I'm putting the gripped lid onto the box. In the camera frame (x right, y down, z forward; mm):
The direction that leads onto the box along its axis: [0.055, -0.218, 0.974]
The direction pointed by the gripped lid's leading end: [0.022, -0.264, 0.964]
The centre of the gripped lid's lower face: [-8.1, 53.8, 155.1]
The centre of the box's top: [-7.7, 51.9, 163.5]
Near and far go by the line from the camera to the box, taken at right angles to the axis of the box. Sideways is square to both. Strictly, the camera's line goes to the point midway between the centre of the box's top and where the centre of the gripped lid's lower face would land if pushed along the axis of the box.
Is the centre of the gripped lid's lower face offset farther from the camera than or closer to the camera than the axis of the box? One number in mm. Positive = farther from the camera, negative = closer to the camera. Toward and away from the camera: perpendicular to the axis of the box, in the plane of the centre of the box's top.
-0.1
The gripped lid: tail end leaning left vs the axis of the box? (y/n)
No
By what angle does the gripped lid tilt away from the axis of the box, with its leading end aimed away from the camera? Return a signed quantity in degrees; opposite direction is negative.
-2
